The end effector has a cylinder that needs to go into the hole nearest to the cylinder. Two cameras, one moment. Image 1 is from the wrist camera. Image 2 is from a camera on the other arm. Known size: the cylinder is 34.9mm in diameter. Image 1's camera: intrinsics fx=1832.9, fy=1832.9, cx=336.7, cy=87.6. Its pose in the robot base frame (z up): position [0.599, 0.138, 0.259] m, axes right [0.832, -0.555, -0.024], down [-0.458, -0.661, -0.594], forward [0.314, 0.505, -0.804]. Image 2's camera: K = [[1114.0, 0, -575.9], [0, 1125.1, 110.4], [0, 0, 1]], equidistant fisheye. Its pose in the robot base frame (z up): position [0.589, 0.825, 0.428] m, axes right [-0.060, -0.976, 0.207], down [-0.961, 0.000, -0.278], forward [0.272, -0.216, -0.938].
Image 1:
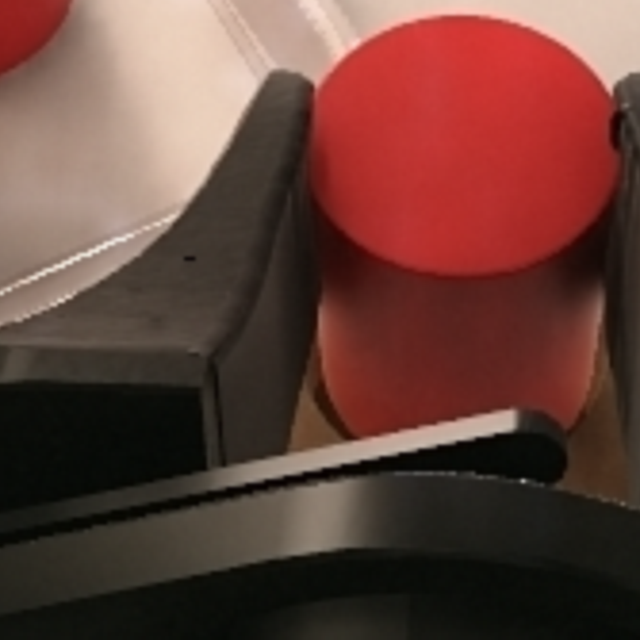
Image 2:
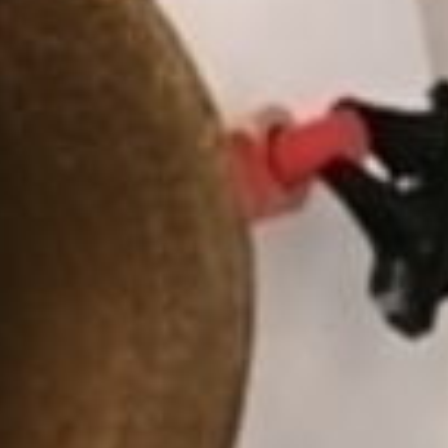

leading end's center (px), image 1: (456, 355)
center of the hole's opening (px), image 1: (452, 338)
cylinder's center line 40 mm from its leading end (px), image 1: (460, 184)
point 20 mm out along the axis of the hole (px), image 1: (456, 259)
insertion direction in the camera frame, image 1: [0.02, 0.59, 0.80]
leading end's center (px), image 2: (290, 159)
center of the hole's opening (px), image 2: (284, 157)
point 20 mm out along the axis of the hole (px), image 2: (310, 148)
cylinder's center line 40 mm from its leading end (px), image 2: (341, 141)
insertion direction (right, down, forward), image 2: [-0.21, 0.28, 0.94]
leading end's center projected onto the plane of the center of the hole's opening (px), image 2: (287, 160)
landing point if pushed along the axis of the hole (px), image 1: (456, 362)
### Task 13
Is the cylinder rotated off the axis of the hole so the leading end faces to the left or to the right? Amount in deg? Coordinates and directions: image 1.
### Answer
right, 1°
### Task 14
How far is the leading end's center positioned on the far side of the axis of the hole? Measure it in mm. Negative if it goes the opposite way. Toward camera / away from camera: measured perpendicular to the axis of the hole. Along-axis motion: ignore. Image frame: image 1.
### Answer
-4
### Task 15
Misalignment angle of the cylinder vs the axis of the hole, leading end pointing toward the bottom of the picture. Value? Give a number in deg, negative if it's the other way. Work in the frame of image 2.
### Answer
-1
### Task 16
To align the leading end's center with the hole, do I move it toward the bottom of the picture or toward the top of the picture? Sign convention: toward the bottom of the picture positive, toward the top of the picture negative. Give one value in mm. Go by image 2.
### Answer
-2
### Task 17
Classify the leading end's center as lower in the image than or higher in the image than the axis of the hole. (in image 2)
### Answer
lower
